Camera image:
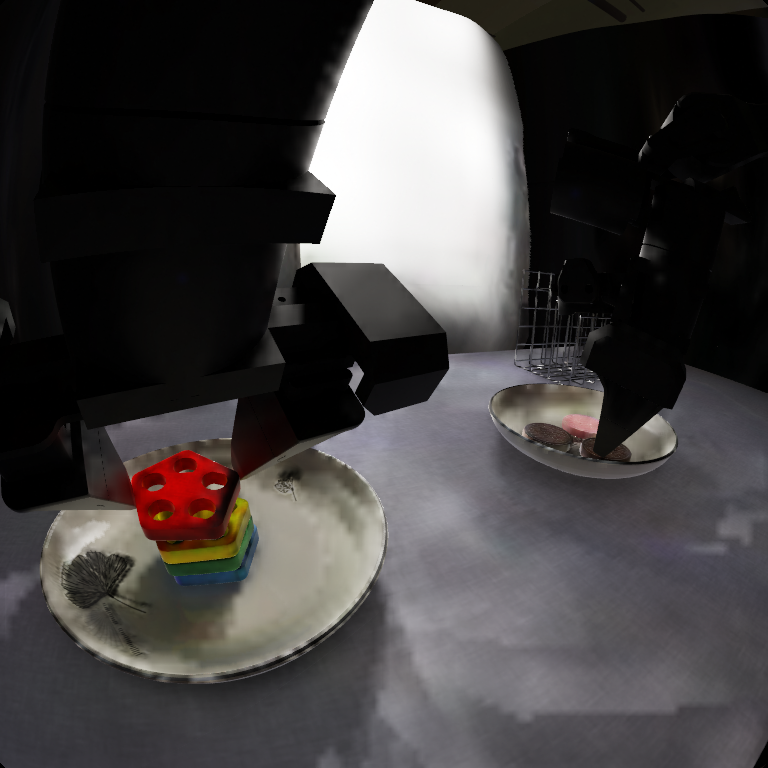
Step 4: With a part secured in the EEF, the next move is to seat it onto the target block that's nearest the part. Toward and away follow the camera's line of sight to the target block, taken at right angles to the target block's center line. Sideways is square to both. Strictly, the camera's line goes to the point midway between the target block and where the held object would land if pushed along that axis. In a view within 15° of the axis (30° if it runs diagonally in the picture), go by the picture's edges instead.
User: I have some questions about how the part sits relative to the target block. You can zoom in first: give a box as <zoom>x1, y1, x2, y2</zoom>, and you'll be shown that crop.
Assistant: <zoom>90, 420, 300, 630</zoom>
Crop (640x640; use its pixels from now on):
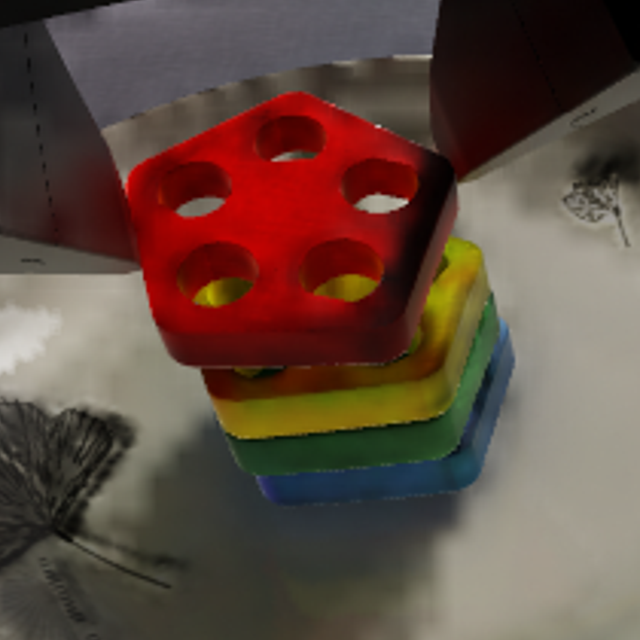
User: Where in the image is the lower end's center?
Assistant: [292, 246]
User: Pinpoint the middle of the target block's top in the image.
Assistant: [325, 295]
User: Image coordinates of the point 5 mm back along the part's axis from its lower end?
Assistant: [286, 224]
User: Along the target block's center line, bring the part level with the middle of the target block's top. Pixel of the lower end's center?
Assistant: [309, 307]
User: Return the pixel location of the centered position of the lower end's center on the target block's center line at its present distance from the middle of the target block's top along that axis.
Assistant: [308, 234]
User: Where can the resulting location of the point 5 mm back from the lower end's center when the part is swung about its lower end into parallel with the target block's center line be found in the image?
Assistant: [285, 219]
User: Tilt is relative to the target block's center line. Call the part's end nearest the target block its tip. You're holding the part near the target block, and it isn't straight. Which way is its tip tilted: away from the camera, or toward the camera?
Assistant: away
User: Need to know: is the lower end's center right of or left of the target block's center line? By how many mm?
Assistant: left, 3.0 mm
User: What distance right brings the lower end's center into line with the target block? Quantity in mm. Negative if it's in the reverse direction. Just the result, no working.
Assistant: 3.0
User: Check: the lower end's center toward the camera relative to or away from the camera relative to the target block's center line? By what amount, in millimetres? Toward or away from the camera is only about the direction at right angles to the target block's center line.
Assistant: toward, 2.3 mm
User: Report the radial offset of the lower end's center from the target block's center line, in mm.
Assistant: 3.8 mm
